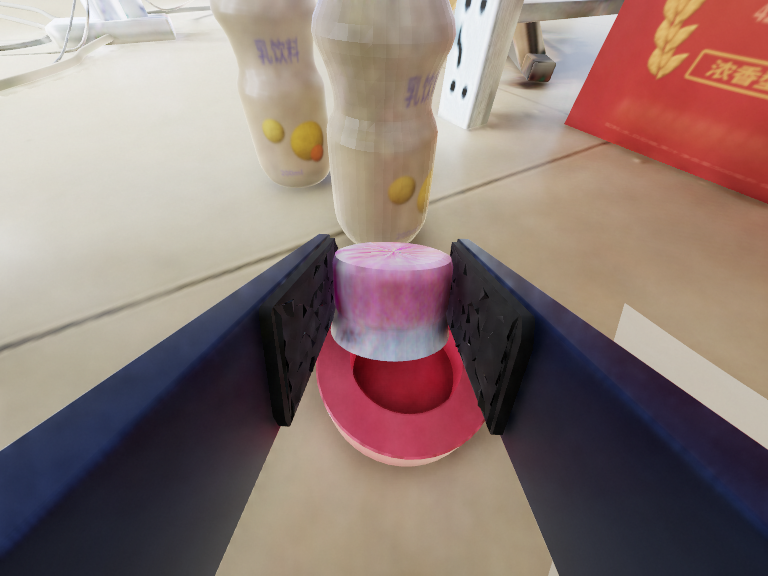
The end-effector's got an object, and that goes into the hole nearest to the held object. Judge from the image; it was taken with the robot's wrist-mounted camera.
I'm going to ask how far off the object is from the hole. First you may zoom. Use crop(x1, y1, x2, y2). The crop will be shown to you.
crop(260, 240, 500, 480)
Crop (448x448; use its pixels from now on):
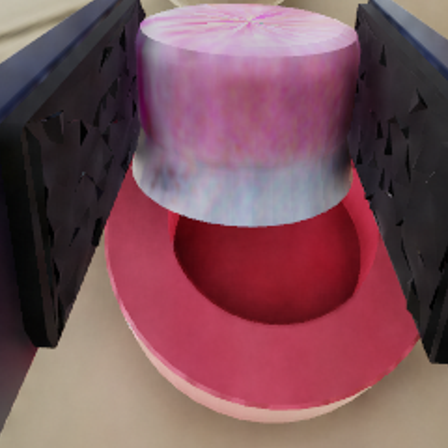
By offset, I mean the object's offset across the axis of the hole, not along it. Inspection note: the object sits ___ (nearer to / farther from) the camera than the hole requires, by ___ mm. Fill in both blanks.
Farther from, 2 mm
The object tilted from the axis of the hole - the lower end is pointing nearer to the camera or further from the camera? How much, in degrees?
nearer, 30°
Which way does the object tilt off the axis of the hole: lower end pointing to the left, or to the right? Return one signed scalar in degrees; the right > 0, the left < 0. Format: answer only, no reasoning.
4
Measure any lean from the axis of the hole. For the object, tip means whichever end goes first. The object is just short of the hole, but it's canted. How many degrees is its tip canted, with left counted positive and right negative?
-4°
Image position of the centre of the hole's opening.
(272, 212)
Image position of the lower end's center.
(242, 160)
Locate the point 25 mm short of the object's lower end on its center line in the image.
(249, 23)
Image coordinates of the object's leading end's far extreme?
(254, 118)
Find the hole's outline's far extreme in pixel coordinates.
(282, 128)
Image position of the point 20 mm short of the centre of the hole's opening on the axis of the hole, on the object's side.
(283, 161)
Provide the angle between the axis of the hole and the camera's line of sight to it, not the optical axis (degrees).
26°
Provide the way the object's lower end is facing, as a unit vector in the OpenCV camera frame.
[-0.04, 0.94, 0.35]
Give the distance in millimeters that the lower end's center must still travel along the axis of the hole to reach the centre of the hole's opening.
15 mm
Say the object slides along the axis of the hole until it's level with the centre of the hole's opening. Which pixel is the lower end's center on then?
(239, 200)
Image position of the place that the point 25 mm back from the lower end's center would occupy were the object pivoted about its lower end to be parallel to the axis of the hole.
(249, 67)
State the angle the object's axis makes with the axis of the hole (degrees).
30°
